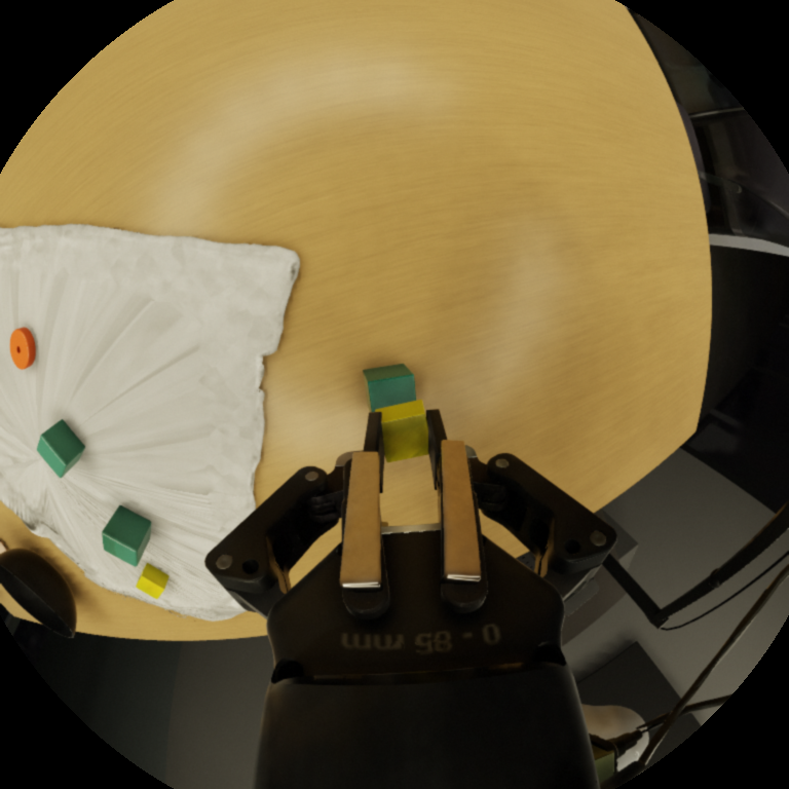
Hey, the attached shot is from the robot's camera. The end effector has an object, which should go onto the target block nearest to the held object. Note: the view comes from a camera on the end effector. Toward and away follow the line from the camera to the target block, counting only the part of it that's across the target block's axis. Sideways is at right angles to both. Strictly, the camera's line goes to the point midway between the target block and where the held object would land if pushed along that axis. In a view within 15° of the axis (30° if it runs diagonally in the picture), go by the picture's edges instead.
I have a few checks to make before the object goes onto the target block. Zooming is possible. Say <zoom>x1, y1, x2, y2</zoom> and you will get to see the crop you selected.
<zoom>320, 340, 450, 470</zoom>
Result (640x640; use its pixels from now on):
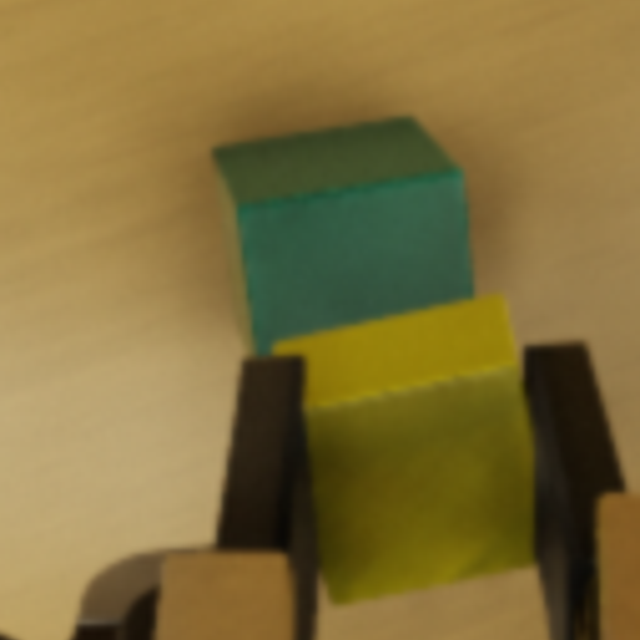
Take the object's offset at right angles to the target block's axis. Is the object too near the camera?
No
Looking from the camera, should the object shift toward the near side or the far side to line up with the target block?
Near side
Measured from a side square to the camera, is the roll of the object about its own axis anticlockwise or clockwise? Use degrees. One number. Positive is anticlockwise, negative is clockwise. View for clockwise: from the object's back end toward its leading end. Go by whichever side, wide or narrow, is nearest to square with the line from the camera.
8
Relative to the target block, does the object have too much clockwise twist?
No.
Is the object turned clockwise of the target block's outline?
No.
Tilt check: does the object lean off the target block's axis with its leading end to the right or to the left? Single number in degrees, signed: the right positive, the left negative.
13
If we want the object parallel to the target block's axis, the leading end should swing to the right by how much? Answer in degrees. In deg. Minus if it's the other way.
-13
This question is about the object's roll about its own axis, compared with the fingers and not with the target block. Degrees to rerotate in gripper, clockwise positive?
+9°
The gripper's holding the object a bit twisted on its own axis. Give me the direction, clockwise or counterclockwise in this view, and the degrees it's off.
Counterclockwise, 9°
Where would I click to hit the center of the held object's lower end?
(413, 413)
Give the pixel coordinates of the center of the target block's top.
(362, 290)
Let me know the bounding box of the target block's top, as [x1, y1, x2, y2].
[234, 167, 481, 408]
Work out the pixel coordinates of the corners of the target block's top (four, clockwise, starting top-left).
(234, 205), (466, 167), (481, 368), (262, 408)
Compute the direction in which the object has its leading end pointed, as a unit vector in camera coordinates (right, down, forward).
[-0.03, -0.47, 0.88]
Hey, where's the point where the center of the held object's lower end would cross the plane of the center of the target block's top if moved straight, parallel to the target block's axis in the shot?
(363, 322)
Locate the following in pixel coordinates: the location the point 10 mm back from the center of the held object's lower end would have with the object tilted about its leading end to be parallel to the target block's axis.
(435, 454)
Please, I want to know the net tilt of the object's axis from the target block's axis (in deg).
13 degrees
